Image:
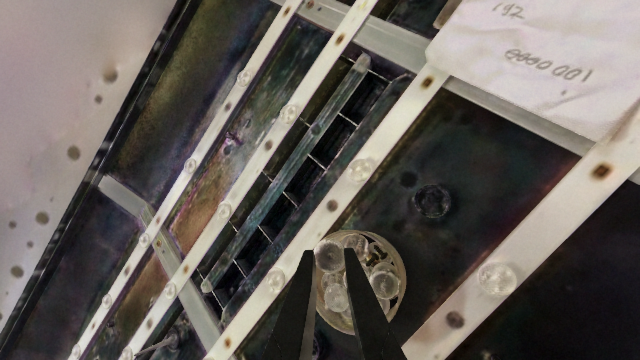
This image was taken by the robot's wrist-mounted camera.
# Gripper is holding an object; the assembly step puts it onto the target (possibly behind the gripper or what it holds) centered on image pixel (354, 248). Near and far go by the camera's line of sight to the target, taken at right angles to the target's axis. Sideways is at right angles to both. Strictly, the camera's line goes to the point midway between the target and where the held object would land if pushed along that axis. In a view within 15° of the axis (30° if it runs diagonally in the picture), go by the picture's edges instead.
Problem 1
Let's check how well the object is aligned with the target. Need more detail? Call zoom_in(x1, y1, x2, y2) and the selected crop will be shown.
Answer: zoom_in(290, 200, 390, 300)
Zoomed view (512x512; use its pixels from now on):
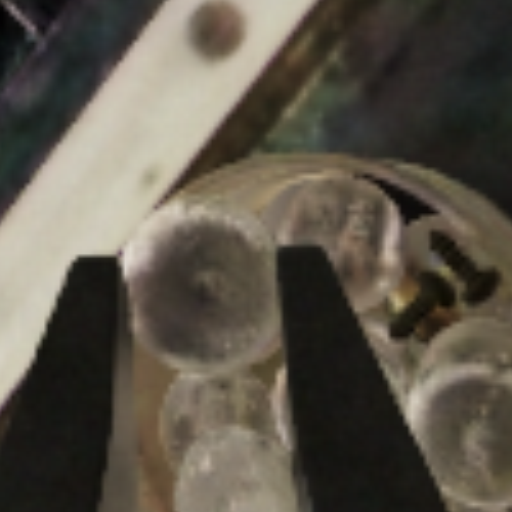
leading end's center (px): (204, 282)
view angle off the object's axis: 7 deg
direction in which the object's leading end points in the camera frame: [0.05, 0.17, 0.98]
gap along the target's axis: 34.7 mm
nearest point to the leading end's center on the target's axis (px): (202, 281)
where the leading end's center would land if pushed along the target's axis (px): (332, 247)

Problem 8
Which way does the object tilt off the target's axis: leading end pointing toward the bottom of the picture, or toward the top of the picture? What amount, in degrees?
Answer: 6 deg up

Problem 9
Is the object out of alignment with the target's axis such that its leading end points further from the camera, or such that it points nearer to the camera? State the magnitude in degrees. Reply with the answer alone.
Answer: 24 deg further

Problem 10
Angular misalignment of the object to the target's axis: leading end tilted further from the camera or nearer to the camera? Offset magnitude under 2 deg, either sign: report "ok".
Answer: further

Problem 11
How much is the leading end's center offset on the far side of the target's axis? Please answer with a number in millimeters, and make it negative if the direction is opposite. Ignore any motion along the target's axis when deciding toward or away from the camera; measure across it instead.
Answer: -0.2
